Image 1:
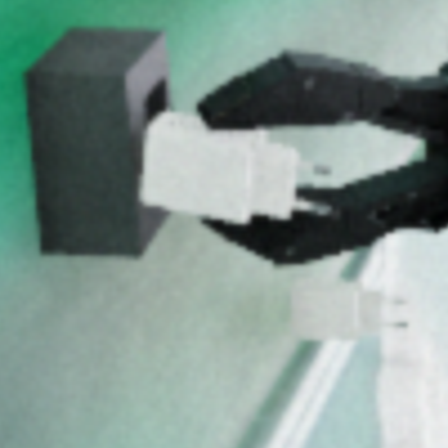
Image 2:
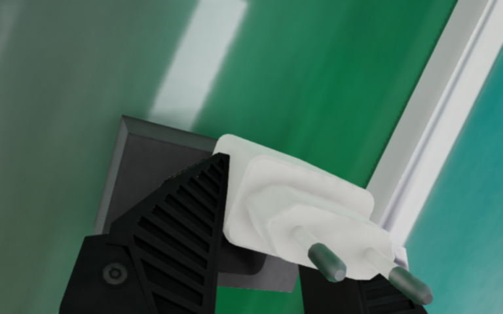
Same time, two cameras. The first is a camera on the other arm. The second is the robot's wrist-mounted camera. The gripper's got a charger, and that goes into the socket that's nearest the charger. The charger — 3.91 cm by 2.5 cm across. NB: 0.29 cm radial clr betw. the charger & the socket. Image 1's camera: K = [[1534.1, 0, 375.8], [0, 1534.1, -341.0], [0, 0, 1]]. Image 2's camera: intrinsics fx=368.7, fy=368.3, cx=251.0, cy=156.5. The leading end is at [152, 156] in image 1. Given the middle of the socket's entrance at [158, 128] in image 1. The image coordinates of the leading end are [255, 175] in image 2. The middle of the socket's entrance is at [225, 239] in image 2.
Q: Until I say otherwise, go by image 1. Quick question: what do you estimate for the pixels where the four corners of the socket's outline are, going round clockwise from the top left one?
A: [164, 73], [171, 157], [151, 185], [144, 98]
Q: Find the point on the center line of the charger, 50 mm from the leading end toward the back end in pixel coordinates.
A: [251, 175]
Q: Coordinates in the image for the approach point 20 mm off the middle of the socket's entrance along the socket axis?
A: [196, 129]
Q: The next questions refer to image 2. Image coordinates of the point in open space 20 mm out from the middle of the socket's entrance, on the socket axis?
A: [240, 262]
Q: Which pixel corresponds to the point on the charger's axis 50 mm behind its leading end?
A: [301, 215]
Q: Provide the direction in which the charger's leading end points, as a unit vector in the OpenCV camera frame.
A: [-0.24, -0.16, 0.96]
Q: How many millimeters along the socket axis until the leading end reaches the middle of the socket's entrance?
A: 8.2 mm
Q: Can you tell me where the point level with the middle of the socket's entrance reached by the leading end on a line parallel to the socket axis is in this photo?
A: [248, 170]
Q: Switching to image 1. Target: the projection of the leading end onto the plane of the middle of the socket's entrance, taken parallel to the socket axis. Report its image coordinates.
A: [136, 155]
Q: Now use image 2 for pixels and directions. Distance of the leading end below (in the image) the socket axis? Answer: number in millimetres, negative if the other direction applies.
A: -29.9
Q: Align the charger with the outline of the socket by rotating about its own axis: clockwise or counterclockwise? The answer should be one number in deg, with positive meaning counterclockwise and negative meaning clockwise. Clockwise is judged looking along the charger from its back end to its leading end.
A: 4.4
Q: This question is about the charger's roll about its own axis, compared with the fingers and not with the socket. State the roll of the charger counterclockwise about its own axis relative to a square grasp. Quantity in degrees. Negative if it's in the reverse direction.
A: 1.9
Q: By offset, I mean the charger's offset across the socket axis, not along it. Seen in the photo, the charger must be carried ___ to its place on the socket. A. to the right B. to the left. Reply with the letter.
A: B
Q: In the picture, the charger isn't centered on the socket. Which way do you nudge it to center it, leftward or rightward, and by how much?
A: Leftward, 10.7 mm
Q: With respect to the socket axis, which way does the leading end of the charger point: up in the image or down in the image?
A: Down
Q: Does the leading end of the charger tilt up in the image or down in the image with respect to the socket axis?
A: Down
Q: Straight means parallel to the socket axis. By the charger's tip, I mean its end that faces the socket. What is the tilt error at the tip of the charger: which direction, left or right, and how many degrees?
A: Right, 7.3°
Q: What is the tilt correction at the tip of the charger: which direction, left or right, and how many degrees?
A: Left, 7.3°
